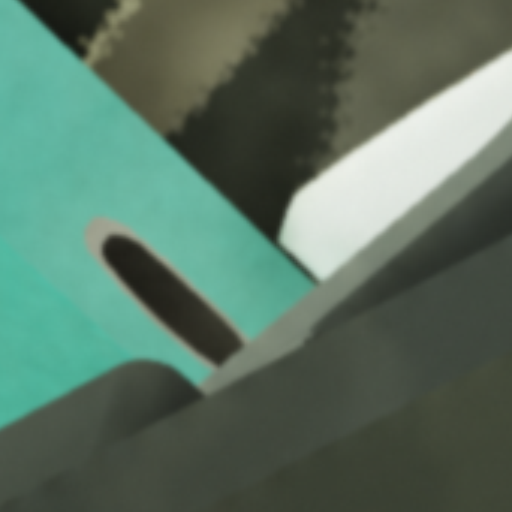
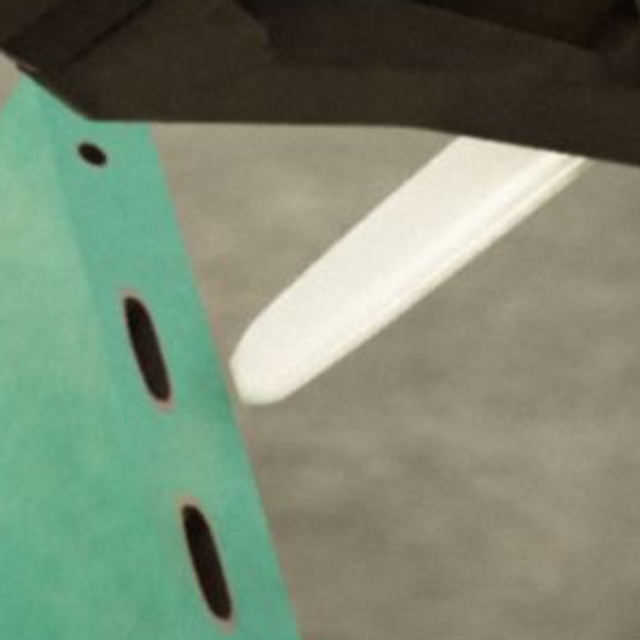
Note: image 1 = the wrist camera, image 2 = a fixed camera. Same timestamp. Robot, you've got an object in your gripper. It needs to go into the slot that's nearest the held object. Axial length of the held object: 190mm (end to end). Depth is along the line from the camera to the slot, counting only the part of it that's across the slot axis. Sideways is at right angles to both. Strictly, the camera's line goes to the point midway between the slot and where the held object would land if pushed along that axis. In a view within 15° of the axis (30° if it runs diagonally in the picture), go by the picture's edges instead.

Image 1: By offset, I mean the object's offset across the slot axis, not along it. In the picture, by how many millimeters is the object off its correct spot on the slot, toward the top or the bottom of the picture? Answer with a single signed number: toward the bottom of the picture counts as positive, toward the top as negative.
-1 mm
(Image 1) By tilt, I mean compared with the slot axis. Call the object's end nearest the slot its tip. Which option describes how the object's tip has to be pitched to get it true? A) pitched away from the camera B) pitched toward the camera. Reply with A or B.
A
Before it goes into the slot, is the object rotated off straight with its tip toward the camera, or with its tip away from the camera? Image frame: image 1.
It's rotated with its tip toward the camera.
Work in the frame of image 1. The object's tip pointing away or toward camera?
toward
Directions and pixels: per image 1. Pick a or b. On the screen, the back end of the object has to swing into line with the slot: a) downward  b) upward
a
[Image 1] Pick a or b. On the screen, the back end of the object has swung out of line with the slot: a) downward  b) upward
b
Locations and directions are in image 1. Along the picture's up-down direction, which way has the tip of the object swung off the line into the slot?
Downward
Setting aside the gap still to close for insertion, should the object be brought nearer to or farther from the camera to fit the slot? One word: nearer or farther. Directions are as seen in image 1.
nearer
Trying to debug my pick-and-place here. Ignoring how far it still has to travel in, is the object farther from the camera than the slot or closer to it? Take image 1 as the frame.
Farther
